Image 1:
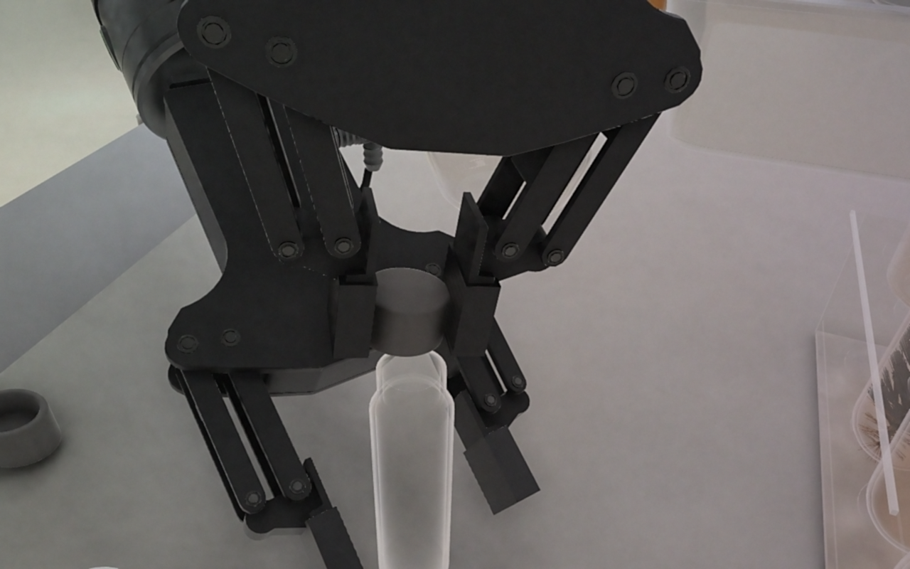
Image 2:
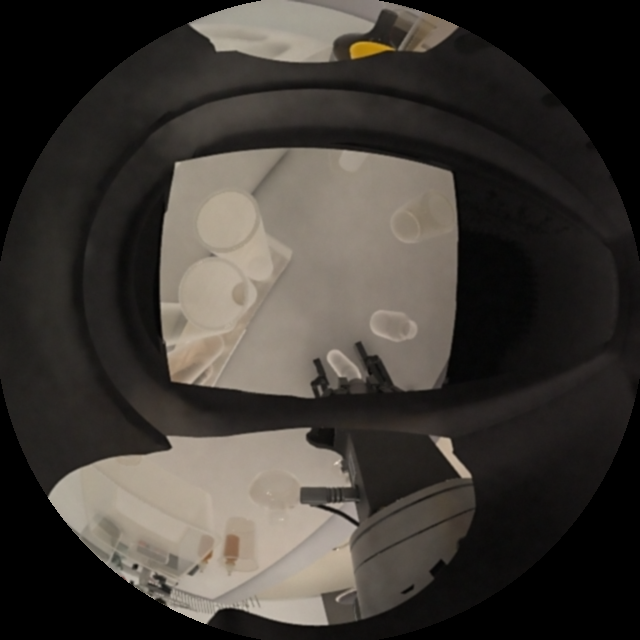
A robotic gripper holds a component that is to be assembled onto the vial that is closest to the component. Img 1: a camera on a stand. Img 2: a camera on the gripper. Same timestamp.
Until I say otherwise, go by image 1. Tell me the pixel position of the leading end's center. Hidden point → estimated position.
[400, 332]
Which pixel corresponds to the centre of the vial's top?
[411, 364]
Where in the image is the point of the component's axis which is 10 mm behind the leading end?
[405, 296]
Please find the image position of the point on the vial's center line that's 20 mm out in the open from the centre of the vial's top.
[411, 294]
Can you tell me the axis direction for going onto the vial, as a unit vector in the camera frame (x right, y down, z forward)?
[-0.03, 0.81, 0.59]
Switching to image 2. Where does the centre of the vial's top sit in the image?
[353, 378]
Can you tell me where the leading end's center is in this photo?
[355, 387]
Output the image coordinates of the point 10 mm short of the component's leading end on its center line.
[357, 391]
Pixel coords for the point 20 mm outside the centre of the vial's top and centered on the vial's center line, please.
[360, 386]
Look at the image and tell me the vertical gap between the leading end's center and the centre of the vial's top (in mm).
3.0 mm
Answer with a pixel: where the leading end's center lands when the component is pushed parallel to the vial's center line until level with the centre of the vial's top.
[354, 386]
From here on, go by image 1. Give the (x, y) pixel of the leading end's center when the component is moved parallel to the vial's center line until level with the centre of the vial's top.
[401, 341]
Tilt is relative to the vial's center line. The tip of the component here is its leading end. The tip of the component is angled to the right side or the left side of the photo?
It is angled to the left side.
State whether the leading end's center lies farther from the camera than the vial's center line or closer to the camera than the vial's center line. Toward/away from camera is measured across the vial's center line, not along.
farther
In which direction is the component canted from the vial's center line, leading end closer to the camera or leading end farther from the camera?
closer
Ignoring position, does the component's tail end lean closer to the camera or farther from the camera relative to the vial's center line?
farther
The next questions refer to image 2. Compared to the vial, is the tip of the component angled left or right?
Right.
